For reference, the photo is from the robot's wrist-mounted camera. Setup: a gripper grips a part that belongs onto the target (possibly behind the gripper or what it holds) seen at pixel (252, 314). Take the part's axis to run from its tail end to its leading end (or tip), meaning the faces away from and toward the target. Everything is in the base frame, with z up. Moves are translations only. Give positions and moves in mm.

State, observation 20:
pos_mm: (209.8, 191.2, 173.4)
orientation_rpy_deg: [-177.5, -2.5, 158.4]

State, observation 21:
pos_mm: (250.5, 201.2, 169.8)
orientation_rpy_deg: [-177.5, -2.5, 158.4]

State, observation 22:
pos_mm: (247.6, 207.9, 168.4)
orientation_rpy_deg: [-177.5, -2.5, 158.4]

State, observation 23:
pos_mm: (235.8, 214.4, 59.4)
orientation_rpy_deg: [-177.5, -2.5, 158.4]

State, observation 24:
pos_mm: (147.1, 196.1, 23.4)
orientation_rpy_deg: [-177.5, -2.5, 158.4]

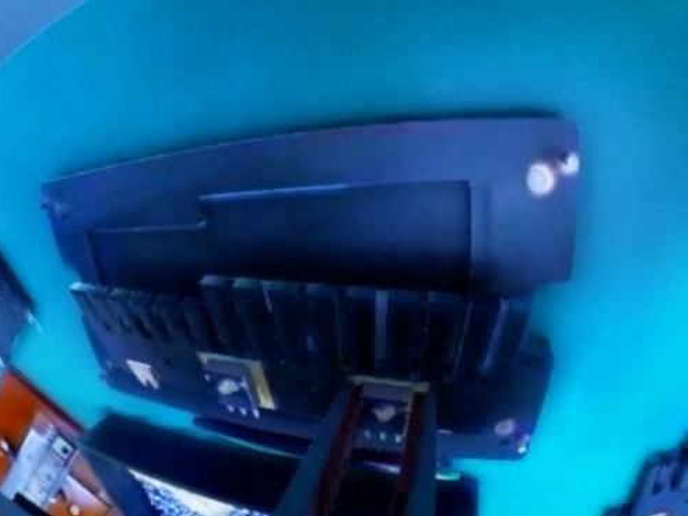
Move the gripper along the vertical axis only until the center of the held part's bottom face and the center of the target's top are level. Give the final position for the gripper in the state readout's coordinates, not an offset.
(147.1, 196.1, 10.0)

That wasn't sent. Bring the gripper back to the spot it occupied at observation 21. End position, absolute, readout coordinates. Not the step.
(250.5, 201.2, 169.8)

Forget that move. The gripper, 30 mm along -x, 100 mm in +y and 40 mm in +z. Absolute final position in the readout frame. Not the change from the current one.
(117.1, 296.1, 63.4)
